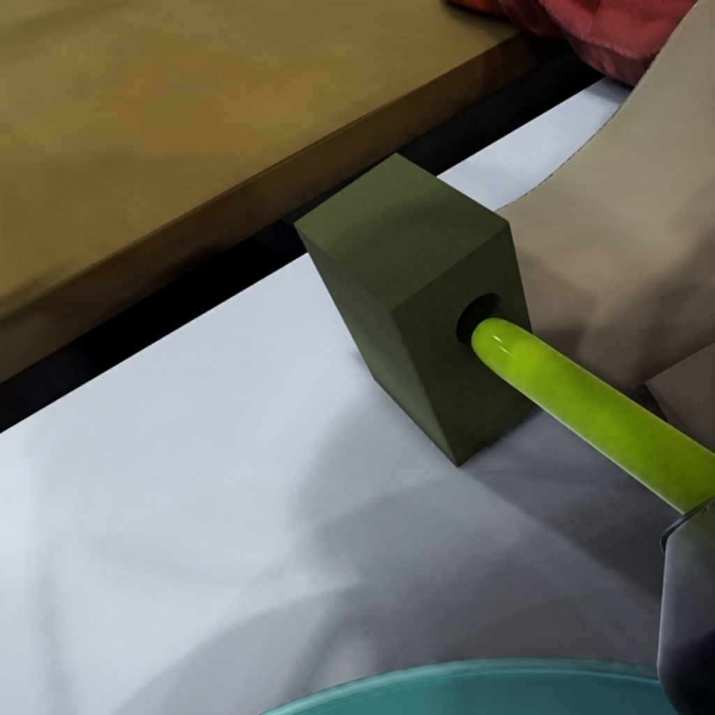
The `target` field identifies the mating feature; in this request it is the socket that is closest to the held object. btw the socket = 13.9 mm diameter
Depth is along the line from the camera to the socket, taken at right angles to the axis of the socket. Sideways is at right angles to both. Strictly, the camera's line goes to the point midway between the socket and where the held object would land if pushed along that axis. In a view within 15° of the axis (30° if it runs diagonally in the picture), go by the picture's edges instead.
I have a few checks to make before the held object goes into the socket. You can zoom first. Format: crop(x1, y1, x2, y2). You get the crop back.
crop(370, 190, 620, 440)
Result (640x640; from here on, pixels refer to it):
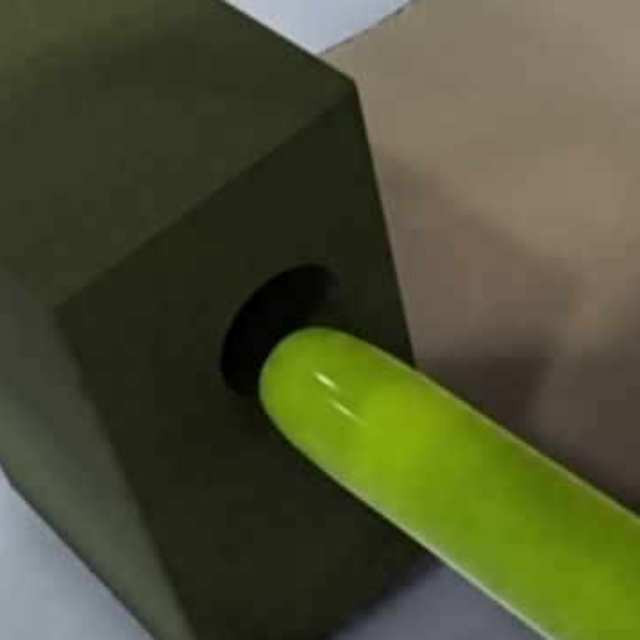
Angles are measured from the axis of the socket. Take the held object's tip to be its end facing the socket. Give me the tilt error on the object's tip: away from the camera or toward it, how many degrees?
Toward the camera, 2°
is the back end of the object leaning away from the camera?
yes
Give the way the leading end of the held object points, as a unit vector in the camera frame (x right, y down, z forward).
[-0.56, -0.50, 0.66]
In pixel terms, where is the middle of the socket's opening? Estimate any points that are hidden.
[282, 332]
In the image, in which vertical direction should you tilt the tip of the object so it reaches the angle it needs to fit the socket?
Up
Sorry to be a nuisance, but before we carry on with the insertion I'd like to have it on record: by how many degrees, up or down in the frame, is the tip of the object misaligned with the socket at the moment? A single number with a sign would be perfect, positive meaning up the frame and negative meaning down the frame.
-3°
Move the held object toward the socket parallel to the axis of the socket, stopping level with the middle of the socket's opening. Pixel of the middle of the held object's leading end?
[279, 357]
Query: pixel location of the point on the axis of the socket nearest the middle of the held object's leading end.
[291, 339]
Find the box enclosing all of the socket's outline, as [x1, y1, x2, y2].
[220, 265, 341, 396]
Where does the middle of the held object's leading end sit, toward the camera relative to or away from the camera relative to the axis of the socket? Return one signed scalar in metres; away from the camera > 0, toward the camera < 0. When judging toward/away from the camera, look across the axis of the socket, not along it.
0.0022
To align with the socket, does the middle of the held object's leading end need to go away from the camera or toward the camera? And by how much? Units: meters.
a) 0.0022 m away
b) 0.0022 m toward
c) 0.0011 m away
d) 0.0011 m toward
b
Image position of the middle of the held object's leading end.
[288, 364]
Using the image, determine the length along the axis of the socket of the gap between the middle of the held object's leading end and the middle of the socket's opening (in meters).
0.0013
